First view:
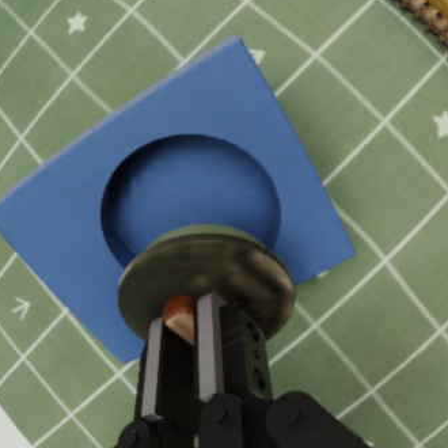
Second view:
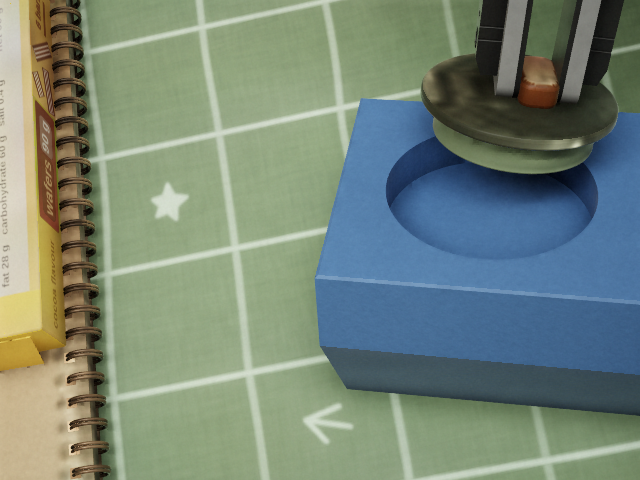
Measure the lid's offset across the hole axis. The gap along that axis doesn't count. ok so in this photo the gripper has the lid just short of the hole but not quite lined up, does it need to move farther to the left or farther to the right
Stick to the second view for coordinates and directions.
farther to the left
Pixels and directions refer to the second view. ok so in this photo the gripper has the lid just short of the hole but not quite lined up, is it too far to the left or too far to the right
too far to the right
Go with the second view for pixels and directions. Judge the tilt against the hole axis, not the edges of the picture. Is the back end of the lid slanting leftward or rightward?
It slants rightward.
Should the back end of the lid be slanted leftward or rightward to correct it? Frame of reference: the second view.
It should be slanted leftward.
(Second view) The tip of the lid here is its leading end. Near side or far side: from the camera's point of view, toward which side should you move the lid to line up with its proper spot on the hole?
Near side
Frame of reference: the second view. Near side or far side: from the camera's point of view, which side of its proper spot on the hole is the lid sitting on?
Far side
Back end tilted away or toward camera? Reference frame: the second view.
away
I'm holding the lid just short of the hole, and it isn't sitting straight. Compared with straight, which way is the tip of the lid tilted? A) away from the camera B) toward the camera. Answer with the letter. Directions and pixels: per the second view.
B
